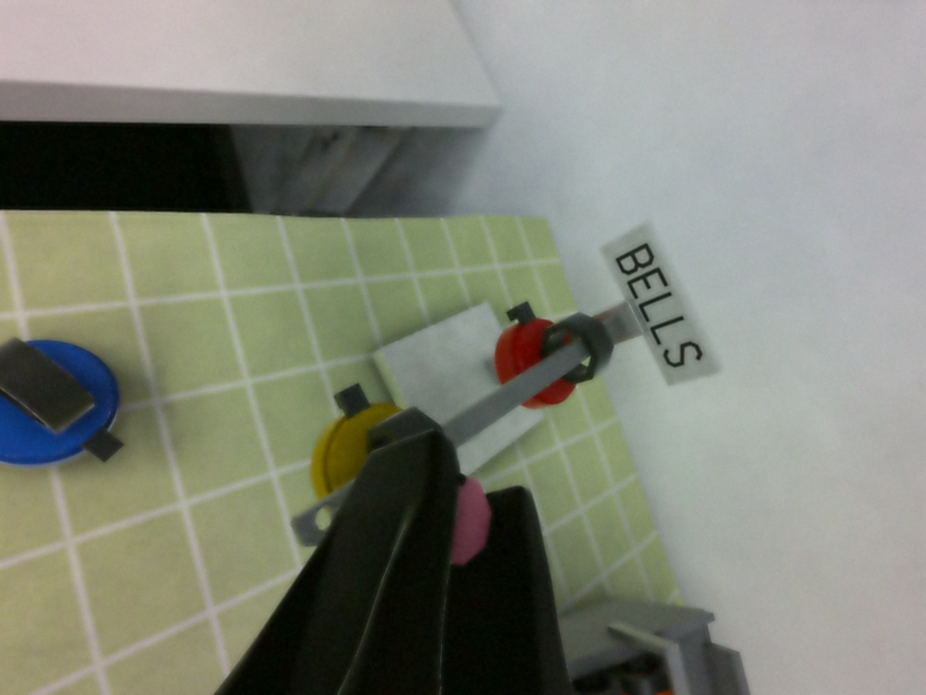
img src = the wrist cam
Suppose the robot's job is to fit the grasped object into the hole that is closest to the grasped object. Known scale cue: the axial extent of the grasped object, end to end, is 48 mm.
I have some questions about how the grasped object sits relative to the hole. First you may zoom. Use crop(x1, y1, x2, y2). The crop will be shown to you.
crop(260, 460, 360, 560)
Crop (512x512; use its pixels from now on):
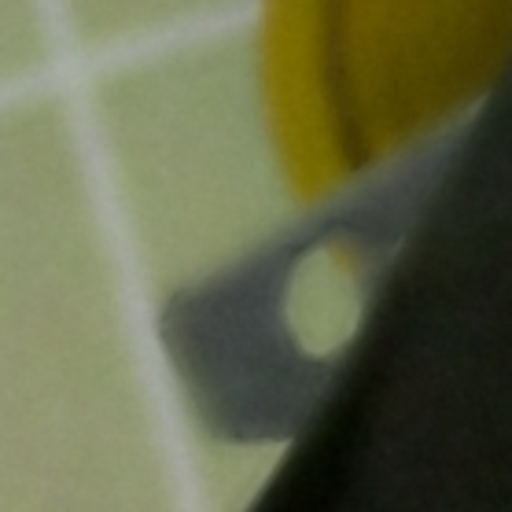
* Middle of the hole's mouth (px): (348, 298)
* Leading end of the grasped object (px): (372, 285)
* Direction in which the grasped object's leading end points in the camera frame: [-0.67, 0.24, 0.70]
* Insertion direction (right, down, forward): [-0.57, 0.28, 0.77]
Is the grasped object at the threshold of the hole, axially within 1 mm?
No
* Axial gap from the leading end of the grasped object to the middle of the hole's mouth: 13 mm
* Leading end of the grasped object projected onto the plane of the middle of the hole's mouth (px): (284, 289)
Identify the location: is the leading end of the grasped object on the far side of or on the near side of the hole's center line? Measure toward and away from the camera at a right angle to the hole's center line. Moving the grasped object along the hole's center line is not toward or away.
Near side
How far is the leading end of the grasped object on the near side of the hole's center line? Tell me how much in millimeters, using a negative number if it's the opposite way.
4
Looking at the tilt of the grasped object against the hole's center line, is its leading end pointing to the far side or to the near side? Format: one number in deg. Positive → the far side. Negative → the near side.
-7
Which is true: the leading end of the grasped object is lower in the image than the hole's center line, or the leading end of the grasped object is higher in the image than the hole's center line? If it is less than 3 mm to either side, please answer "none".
none
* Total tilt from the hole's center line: 7°
